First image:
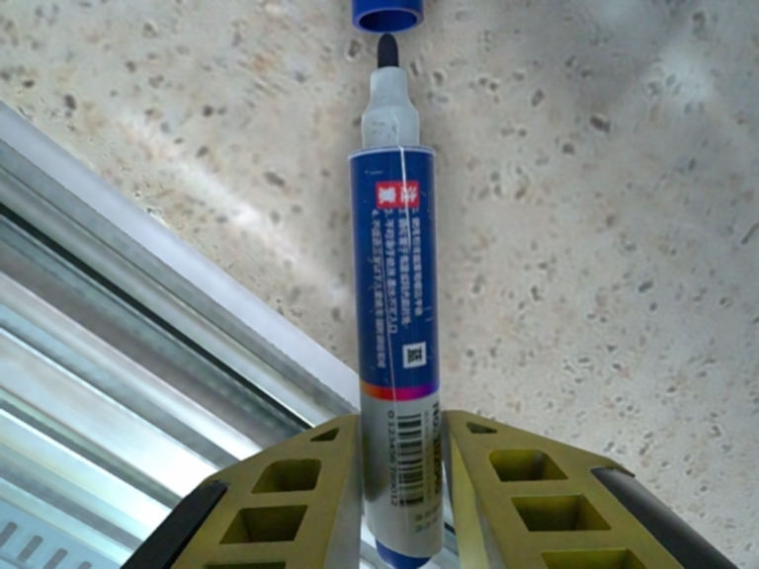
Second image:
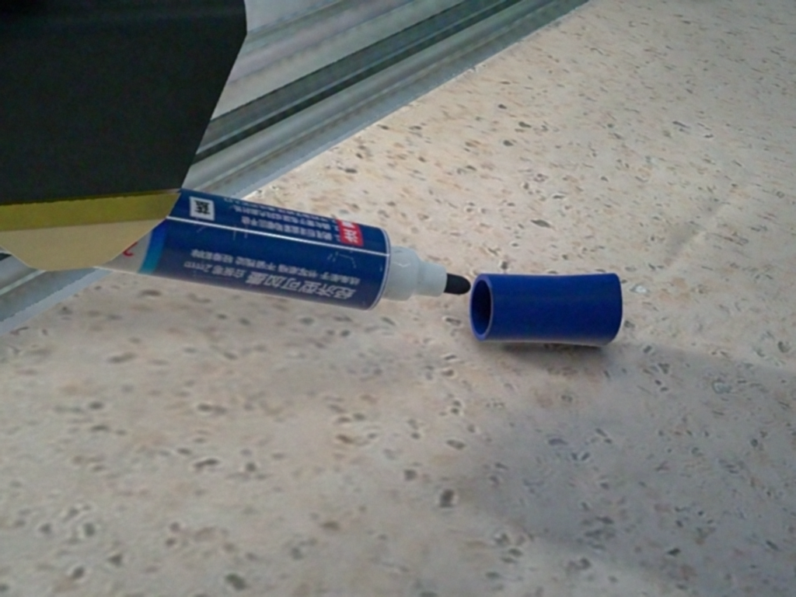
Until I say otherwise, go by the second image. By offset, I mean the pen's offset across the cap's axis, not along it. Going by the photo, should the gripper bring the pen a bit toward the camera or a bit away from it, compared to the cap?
A bit away from the camera, 2.5 mm.
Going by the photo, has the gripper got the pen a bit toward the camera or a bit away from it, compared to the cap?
A bit toward the camera, 2.5 mm.
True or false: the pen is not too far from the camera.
True
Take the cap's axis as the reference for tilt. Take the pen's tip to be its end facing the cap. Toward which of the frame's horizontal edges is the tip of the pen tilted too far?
Toward the bottom edge
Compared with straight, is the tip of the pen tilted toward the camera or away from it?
The tip is tilted 5.5° away from the camera.
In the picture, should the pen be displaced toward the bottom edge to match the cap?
Yes
